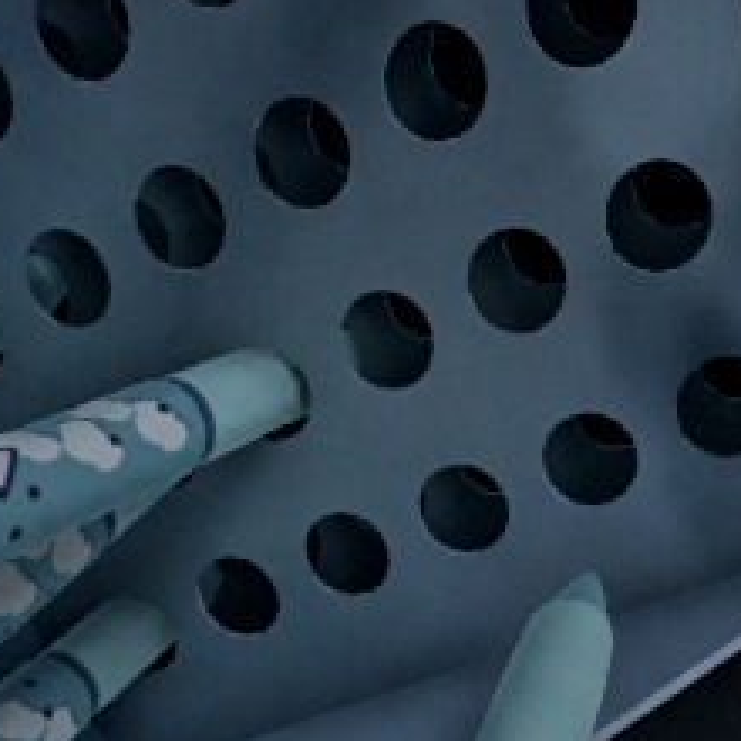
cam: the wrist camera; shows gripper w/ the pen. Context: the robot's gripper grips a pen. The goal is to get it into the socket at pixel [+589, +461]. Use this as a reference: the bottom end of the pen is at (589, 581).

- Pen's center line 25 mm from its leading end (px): (551, 691)
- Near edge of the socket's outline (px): (606, 415)
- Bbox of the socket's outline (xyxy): [540, 412, 637, 508]
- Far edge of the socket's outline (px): (572, 505)
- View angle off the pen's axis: 27 degrees
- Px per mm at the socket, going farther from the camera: 8.2
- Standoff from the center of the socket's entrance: 18.3 mm
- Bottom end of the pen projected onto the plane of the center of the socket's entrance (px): (612, 518)
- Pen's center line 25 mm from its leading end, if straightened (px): (552, 685)
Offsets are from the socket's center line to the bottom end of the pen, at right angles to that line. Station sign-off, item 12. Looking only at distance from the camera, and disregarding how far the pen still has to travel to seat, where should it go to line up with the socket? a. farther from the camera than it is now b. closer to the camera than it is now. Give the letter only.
b
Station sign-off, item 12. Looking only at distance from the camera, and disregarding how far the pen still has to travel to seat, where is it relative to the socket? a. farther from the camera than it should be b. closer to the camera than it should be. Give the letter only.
a
